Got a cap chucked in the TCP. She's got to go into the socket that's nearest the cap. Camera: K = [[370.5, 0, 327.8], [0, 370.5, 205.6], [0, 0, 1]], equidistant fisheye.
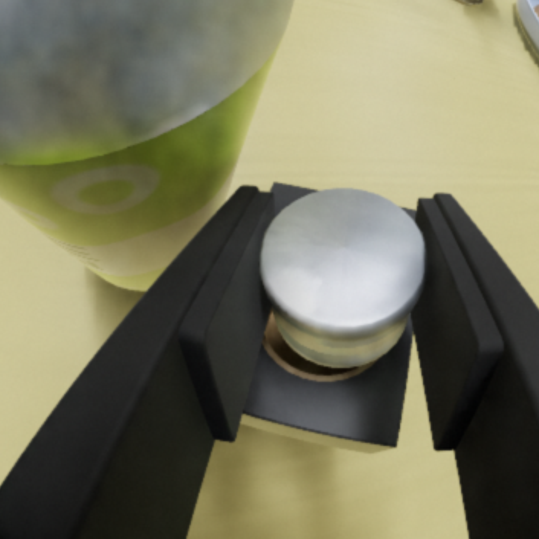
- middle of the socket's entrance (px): [325, 314]
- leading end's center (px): [341, 304]
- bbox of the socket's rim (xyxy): [262, 261, 387, 375]
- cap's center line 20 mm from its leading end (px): [344, 255]
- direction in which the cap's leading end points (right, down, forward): [0.01, 0.64, 0.77]
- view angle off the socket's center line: 24 deg
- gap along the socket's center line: 16 mm
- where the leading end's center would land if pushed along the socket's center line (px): [336, 330]
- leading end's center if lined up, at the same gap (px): [328, 286]

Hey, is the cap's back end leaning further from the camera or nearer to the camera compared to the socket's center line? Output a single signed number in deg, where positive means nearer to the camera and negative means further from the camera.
1

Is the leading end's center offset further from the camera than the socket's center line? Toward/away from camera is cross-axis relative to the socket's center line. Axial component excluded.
no

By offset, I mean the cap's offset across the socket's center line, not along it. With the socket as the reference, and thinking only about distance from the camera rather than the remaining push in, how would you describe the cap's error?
Closer to the camera than the target

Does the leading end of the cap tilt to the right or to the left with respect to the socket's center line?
right
